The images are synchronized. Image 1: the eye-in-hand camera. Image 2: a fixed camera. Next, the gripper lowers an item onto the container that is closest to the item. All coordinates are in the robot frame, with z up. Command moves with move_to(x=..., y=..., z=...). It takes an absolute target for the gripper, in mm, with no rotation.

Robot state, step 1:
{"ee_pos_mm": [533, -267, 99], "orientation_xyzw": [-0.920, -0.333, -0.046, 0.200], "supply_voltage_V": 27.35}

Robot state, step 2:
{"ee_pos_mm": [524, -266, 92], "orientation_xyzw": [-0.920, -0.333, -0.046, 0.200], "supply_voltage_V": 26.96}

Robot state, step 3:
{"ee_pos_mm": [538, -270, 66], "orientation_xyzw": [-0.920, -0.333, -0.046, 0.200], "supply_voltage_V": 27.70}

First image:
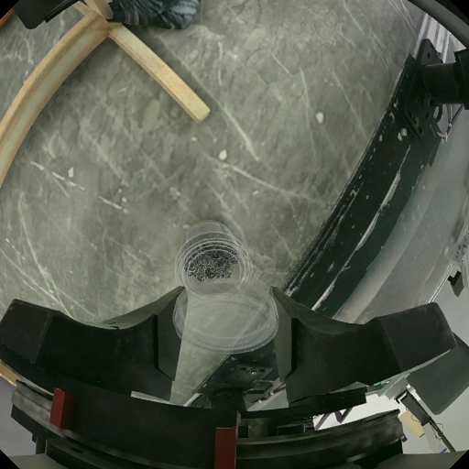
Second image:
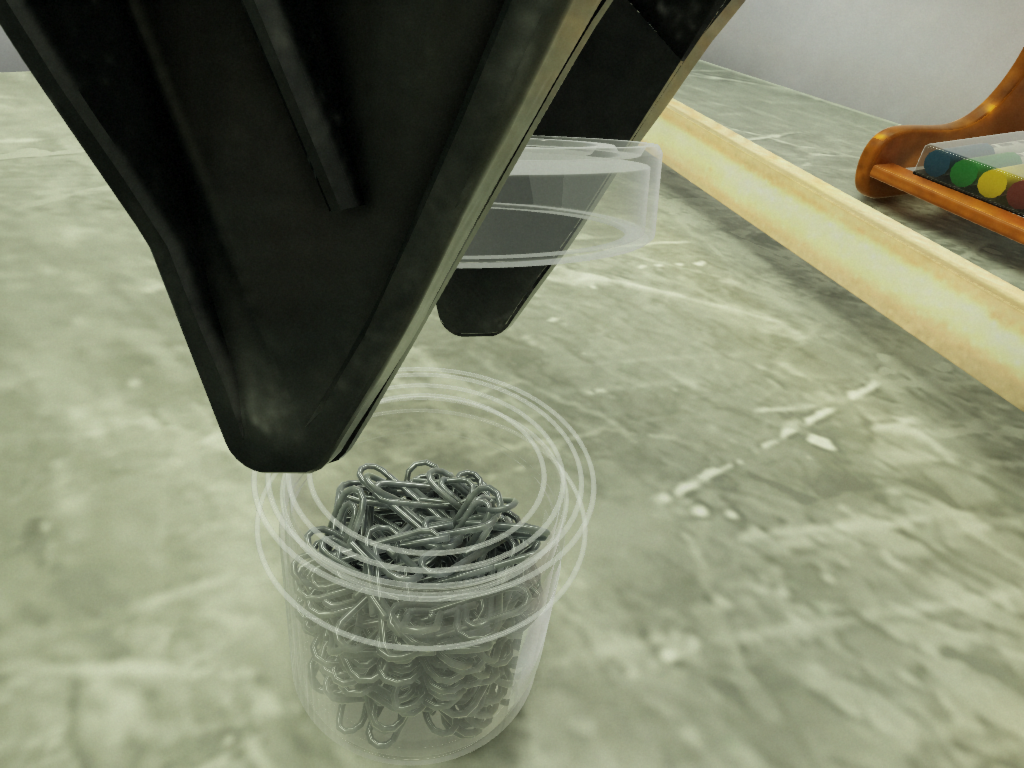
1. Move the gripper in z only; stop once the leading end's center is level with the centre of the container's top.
move_to(x=538, y=-270, z=22)

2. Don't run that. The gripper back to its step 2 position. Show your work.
Now at [538, -270, 66]
Move by [-14, 4, 26]
x: 538 - 14 = 524
y: -270 + 4 = -266
z: 66 + 26 = 92
Final answer: move_to(x=524, y=-266, z=92)
